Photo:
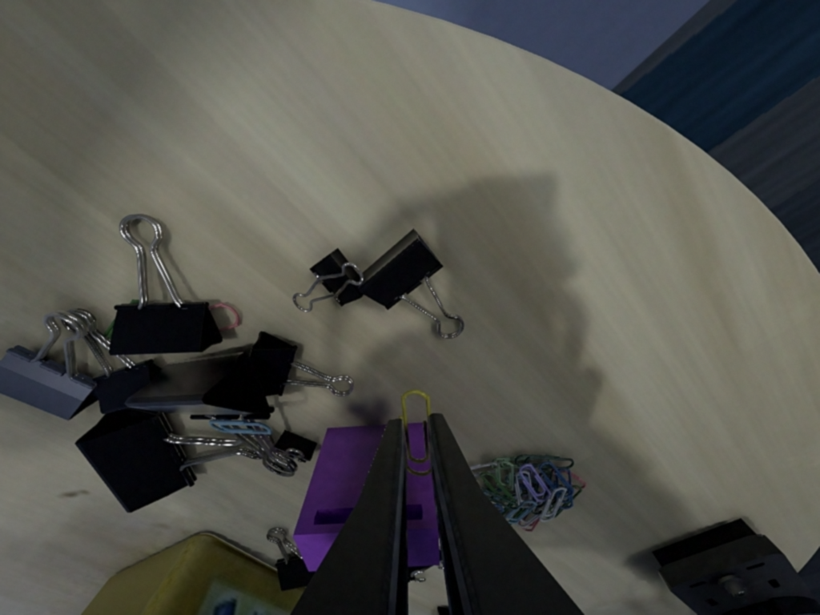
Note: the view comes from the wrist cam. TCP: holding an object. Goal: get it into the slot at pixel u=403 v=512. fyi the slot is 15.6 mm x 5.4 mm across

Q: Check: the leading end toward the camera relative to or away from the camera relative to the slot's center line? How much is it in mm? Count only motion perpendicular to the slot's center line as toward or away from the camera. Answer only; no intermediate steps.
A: Away, 5.5 mm

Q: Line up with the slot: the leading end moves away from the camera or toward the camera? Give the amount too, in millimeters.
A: Toward, 5.5 mm

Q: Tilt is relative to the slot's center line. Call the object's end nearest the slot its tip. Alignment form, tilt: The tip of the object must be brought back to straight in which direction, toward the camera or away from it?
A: The tip must be brought back 3° away from the camera.

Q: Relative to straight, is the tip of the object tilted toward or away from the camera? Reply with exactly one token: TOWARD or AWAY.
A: TOWARD

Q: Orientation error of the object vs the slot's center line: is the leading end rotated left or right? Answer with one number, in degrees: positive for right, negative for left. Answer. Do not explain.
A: 0

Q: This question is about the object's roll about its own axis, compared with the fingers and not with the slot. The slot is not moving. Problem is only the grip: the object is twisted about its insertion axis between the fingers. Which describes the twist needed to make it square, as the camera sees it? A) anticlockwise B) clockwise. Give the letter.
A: A

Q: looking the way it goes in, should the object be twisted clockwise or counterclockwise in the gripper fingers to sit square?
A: counterclockwise

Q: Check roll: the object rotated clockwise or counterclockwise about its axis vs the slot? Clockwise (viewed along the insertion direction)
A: Clockwise

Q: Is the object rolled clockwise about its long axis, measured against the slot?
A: Yes
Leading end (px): (419, 475)
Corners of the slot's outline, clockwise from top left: (383, 506), (422, 504), (423, 519), (382, 521)
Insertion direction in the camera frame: [0.07, 0.90, 0.42]
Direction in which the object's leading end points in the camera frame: [0.07, 0.92, 0.38]
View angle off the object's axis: 36°

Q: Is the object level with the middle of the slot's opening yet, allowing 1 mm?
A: No
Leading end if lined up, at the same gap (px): (400, 493)
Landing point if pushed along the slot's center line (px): (421, 494)
